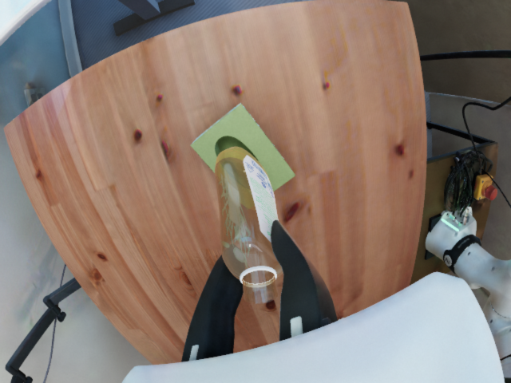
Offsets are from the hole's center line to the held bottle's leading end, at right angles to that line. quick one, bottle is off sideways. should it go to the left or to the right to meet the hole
to the left
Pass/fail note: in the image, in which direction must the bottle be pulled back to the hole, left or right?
Left
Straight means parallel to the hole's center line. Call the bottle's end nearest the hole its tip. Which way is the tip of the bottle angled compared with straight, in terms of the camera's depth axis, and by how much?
Toward the camera, 16°
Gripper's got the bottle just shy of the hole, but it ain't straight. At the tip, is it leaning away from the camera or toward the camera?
Toward
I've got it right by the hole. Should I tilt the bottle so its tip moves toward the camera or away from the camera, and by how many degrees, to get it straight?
Tip away from the camera, 16°
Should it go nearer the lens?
No
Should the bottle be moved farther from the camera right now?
Yes
